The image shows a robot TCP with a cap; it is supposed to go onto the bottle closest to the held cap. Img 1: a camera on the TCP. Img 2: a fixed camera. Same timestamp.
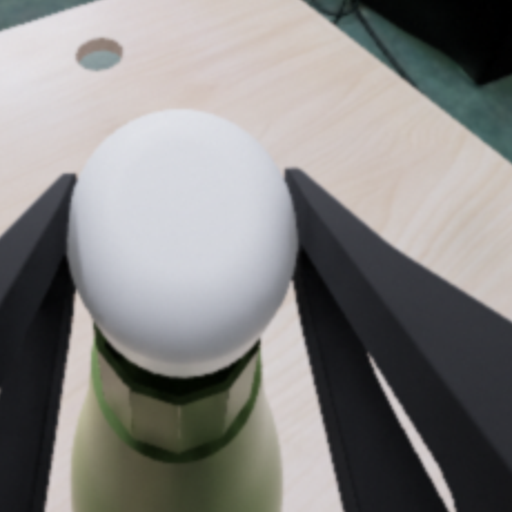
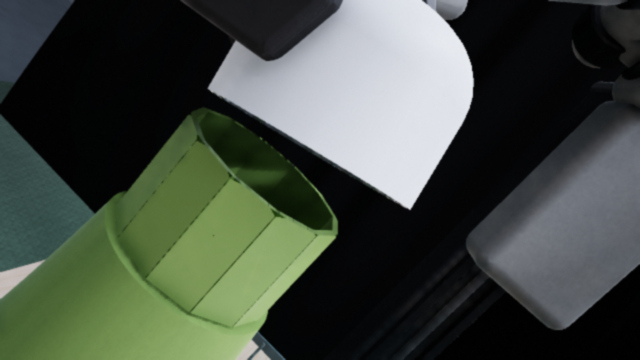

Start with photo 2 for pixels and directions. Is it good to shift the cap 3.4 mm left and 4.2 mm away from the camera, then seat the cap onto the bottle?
Not yet. Swing the cap's top 11.0° right and 10.7° toward the camera, pivoting on its lower end. Then make that move, and guide it straight on.
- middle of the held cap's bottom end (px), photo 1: [181, 249]
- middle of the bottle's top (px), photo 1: [176, 297]
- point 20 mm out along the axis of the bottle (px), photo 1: [178, 245]
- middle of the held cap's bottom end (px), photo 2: [309, 151]
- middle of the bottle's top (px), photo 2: [269, 170]
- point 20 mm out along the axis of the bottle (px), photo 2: [335, 93]
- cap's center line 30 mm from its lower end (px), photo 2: [389, 12]
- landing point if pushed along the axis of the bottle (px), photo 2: [279, 185]
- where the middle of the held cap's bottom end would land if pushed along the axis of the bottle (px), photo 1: [180, 271]
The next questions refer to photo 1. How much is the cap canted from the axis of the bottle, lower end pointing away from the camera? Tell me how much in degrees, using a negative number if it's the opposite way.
15.3
